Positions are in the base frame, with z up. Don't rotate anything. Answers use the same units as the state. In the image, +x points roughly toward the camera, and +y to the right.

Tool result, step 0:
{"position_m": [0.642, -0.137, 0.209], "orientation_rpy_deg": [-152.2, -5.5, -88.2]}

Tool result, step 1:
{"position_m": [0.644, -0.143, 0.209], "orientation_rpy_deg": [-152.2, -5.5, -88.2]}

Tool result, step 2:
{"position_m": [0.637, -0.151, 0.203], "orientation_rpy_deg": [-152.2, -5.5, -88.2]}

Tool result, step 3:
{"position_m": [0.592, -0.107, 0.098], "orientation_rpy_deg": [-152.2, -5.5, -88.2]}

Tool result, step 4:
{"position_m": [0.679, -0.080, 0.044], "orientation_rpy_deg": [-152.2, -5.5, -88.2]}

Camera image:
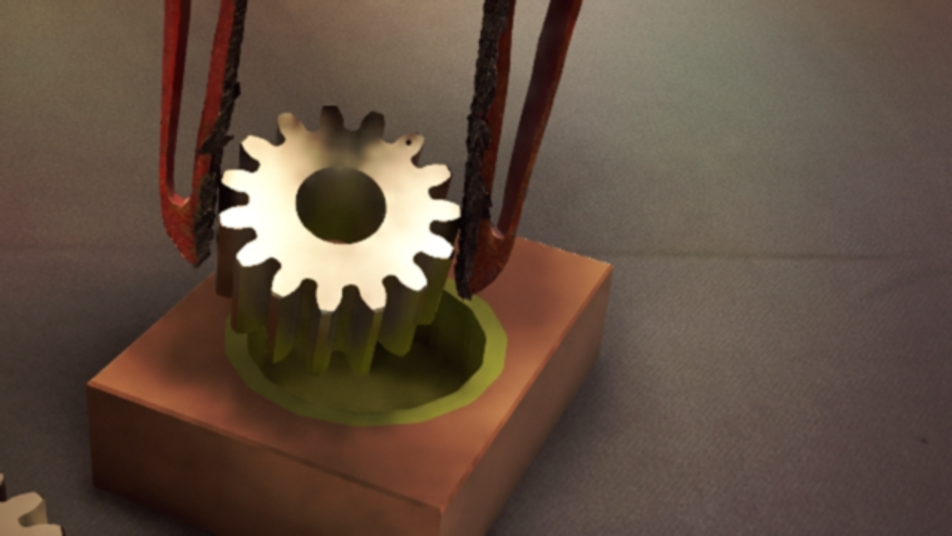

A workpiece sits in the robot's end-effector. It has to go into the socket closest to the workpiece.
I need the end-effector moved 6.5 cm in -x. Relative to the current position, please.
[-0.065, 0.000, 0.000]
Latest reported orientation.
[-152.2, -5.5, -88.2]
